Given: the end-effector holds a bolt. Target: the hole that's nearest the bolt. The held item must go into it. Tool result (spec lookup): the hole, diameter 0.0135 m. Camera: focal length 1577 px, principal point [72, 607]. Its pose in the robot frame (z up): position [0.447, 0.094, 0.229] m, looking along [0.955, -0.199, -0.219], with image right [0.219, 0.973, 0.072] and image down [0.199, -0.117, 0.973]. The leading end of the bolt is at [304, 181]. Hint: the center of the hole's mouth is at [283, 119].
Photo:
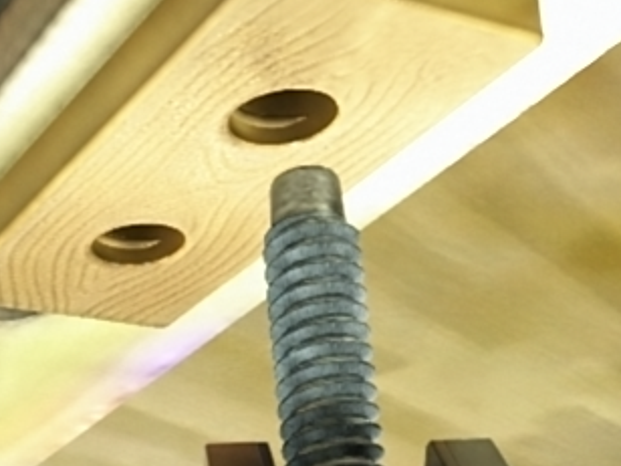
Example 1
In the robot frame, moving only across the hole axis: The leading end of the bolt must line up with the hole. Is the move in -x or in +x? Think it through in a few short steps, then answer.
Move right ≈ -1.6 mm, along [0.03, 1.00, 0.00]
Move away from the camera ≈ 5.5 mm, along [1.00, -0.03, 0.00]
x: -1.6 × 0.03 + 5.5 × 1.0 = 5.5 mm
Answer: +x

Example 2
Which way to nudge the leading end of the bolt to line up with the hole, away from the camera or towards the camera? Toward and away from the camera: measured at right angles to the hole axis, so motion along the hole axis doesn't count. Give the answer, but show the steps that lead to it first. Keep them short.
Leading end at [304, 181], hole at [283, 119]
Gap along the axis ≈ 11.4 mm
Pushed straight in, it lands at [294, 94]
Its miss has a component of 23.4 px towards the camera
Scale that way ≈ 4.22 px/mm
Offset = 23.4 / 4.22 = 5.5 mm
Answer: away

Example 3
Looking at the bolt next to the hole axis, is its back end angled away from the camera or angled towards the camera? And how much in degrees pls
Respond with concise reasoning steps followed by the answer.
If it were straight, the bolt would be seen about 63° from end-on
It's seen about 60° from end-on
Its back end leans 63 - 60 = 3° towards the camera, so its leading end points away from the camera
Answer: towards, 3°

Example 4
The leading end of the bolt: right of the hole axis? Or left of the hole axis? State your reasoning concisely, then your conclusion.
Leading end at [304, 181], hole at [283, 119]
Gap along the axis ≈ 11.4 mm
Pushed straight in, it lands at [294, 94]
Its miss has a component of 13.5 px right
Scale that way ≈ 8.39 px/mm
Offset = 13.5 / 8.39 = 1.6 mm
Answer: right

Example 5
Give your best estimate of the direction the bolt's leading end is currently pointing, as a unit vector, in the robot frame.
[0.06, 0.01, -1.00]

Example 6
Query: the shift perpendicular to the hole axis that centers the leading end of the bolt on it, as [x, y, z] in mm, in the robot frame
[5.5, -1.8, 0.0]
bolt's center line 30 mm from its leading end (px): [328, 417]
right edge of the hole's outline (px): [339, 110]
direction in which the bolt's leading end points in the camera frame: [-0.05, -0.96, 0.27]
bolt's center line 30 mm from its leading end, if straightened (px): [331, 422]
